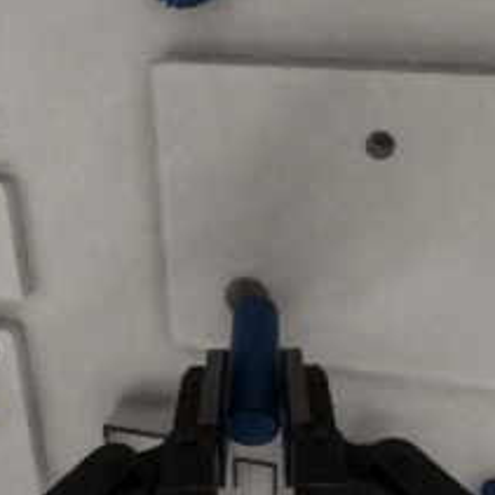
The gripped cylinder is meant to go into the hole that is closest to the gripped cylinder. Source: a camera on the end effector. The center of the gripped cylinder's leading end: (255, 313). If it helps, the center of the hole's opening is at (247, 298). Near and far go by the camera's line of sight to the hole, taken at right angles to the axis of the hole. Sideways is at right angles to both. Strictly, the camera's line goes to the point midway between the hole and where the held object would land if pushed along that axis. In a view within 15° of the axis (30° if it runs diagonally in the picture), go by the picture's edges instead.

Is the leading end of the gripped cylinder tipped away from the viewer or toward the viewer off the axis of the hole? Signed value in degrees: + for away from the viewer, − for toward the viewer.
-4

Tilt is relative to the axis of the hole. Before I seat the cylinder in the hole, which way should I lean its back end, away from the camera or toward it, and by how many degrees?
Toward the camera, by 4 degrees.

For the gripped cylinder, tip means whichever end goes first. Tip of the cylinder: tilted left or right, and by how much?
Left by 18°

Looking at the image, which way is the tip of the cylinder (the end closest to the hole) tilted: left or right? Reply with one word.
left

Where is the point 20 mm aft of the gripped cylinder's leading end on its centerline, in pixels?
(254, 355)

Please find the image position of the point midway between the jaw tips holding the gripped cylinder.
(254, 387)

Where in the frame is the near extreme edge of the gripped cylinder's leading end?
(265, 297)

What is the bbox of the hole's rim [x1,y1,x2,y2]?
[224, 277, 270, 319]

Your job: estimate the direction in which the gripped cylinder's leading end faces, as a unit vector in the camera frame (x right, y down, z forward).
[0.00, -0.57, 0.82]

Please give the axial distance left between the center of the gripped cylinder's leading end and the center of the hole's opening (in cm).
0.94

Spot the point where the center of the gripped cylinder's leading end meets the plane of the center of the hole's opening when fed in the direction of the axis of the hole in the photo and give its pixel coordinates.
(262, 301)

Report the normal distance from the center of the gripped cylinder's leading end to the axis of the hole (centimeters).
0.56
